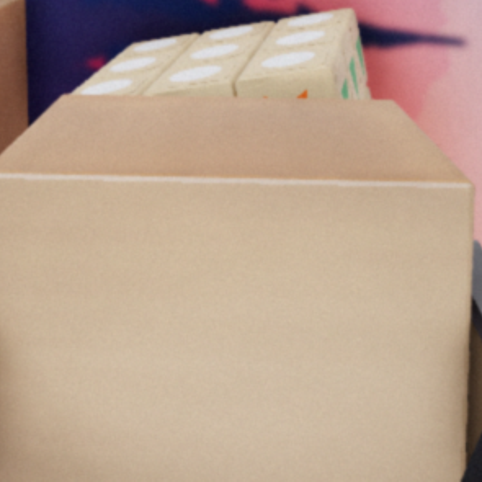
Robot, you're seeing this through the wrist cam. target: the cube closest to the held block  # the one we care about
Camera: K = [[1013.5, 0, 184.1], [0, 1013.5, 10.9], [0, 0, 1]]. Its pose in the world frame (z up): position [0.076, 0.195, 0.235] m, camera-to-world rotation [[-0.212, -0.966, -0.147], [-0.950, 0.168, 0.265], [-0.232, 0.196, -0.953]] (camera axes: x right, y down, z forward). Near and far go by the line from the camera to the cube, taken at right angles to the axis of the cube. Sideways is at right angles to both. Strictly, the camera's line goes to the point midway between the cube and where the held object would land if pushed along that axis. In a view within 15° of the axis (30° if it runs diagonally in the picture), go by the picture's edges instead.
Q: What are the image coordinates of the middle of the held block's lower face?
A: (224, 259)
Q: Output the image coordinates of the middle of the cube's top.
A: (214, 227)
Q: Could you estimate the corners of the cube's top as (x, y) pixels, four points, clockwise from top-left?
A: (46, 109), (331, 65), (387, 349), (110, 371)
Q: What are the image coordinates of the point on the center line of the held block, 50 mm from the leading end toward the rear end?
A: (222, 382)
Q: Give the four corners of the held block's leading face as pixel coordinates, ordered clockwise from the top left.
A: (60, 93), (395, 99), (387, 424), (60, 414)
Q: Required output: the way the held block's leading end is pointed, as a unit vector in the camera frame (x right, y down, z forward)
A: [0.05, -0.08, 1.00]
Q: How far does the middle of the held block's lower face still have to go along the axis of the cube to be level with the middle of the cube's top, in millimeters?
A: 10.8 mm
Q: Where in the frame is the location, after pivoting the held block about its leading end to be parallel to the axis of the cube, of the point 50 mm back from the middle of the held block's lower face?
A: (152, 420)
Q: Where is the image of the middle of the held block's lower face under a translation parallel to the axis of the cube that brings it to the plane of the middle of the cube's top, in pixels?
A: (235, 235)
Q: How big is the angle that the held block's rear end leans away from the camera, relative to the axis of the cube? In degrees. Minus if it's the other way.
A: -11
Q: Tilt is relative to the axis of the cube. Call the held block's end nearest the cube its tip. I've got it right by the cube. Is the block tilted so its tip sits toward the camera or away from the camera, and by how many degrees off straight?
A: Tip away from the camera, 11°
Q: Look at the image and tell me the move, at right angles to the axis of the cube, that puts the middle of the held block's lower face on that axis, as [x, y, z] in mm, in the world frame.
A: [2.0, 3.8, 0.0]
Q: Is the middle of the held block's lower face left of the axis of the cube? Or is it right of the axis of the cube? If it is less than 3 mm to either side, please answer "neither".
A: right
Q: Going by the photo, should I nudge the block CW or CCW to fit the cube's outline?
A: Nudge it 12° CCW.
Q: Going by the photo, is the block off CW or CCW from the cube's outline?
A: It's off 12° CW.
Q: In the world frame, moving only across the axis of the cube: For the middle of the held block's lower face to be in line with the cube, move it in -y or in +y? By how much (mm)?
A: +y, 3.8 mm
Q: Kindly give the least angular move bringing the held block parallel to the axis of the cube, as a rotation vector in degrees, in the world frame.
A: [-12, -5, 0]
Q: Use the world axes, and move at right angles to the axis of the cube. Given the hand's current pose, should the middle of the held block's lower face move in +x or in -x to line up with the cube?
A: +x
